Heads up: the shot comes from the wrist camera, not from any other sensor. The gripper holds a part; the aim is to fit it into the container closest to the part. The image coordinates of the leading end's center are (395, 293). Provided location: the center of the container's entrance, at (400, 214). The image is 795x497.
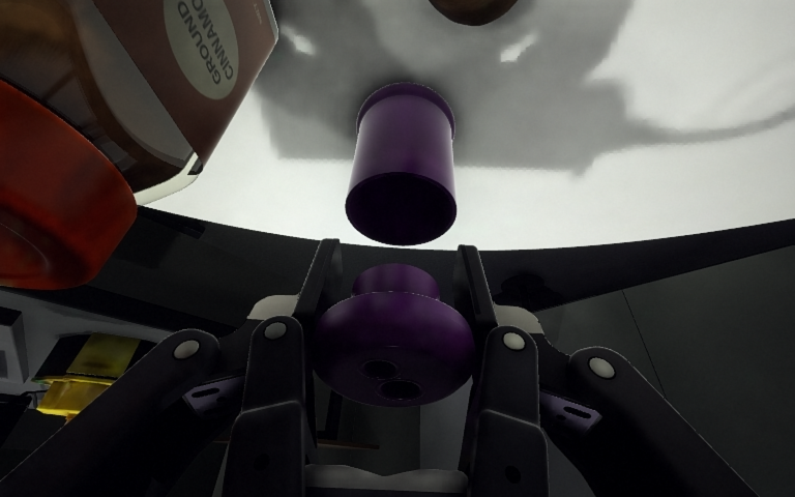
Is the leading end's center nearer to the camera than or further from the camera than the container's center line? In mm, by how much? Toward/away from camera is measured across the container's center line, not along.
3.5 mm further
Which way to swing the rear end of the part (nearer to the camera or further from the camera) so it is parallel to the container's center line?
further
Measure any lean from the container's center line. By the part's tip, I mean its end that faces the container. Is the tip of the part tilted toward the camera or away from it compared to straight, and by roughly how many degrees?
Away from the camera, 13°
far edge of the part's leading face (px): (394, 319)
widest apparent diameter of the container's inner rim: 104 px
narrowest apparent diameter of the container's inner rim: 68 px
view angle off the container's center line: 49°
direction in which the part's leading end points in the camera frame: [0.03, -0.68, 0.74]
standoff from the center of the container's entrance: 32.0 mm
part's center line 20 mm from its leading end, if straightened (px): (391, 354)
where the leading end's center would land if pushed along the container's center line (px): (400, 220)
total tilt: 13°
